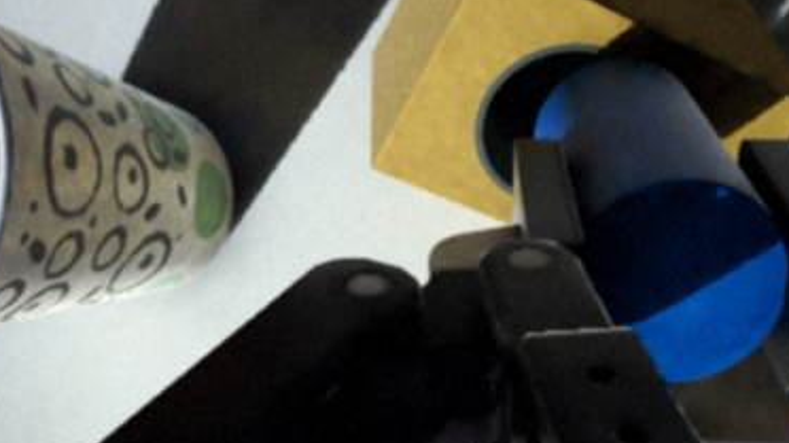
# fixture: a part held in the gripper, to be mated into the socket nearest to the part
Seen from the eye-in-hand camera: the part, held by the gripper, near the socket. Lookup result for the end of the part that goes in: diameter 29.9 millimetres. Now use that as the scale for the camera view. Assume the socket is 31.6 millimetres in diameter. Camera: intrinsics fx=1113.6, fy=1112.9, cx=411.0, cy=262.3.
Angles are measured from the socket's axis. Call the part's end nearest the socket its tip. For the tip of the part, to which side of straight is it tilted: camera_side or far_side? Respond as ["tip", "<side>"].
["tip", "far_side"]

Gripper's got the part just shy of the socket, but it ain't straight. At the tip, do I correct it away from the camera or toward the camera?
Toward
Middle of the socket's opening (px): [568, 130]
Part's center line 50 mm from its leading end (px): [668, 255]
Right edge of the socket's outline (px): [653, 103]
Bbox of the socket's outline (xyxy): [482, 51, 654, 202]
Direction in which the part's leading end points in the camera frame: [0.02, -0.43, 0.90]
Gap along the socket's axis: 3.9 mm
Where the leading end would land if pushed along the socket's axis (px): [612, 127]
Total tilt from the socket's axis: 11°
